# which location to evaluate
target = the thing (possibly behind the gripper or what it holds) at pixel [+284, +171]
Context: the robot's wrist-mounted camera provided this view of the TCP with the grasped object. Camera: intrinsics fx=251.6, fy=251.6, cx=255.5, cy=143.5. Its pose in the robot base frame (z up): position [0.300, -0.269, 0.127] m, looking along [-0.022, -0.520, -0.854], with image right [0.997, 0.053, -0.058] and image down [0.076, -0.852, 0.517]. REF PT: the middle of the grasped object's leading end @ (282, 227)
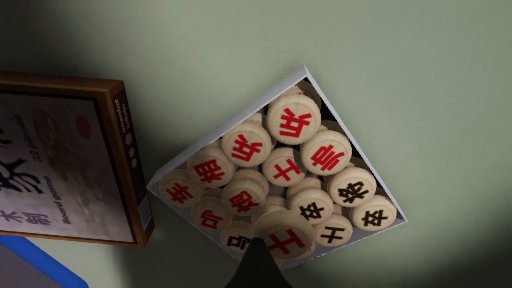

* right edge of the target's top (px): (306, 170)
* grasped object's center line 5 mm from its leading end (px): (282, 237)
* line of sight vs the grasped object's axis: 49°
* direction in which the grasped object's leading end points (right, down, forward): [0.08, -0.51, 0.86]
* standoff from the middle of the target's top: 40 mm
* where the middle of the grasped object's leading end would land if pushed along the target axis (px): (280, 173)
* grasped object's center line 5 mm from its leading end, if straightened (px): (282, 237)

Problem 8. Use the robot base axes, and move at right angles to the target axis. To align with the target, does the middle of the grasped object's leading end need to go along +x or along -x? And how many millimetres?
+x, 2 mm

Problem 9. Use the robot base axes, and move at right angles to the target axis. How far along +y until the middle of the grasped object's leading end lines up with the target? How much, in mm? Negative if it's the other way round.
2

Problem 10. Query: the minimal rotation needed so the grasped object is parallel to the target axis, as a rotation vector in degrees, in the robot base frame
[0, 1, 0]

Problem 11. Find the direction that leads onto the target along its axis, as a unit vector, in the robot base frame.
[0.00, 0.00, -1.00]

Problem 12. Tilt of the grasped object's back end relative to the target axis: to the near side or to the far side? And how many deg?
near side, 1°
